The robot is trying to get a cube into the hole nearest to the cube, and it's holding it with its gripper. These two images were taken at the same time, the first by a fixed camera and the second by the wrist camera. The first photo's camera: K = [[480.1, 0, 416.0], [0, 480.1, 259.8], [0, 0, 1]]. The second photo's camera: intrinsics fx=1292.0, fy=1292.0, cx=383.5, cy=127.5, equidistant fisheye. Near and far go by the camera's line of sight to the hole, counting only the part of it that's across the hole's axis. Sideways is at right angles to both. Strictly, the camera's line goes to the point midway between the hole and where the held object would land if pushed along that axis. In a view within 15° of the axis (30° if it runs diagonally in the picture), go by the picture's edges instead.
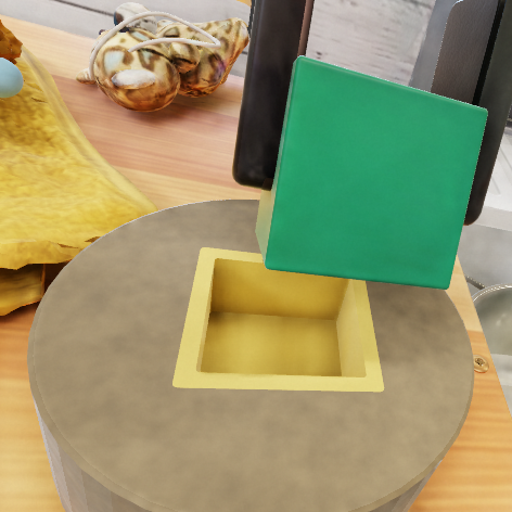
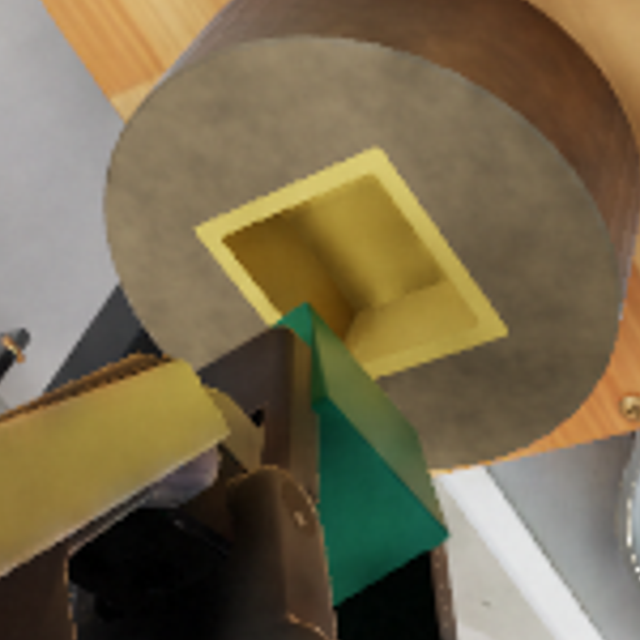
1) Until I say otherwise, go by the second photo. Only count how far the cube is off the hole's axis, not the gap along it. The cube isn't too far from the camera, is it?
Yes, it is.

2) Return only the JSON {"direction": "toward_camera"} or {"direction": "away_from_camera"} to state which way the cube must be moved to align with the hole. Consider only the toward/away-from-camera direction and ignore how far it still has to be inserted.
{"direction": "toward_camera"}

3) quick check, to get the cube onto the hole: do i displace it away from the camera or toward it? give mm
toward the camera, 10.3 mm

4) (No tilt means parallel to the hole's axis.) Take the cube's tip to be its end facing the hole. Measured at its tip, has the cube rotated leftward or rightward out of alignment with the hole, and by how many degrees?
Leftward, 16.4°

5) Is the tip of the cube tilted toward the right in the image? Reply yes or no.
no

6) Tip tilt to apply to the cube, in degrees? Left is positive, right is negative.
-16.4°

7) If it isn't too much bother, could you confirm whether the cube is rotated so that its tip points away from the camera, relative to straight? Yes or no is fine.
Yes

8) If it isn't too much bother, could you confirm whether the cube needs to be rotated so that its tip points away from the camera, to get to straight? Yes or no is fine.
No

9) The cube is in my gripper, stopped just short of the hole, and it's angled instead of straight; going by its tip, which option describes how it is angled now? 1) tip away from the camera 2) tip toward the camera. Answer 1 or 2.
1

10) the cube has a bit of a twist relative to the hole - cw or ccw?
ccw

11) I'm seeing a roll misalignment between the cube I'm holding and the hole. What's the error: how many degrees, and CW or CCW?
1.6° CCW

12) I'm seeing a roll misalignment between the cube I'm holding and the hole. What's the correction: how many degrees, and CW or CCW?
1.6° CW
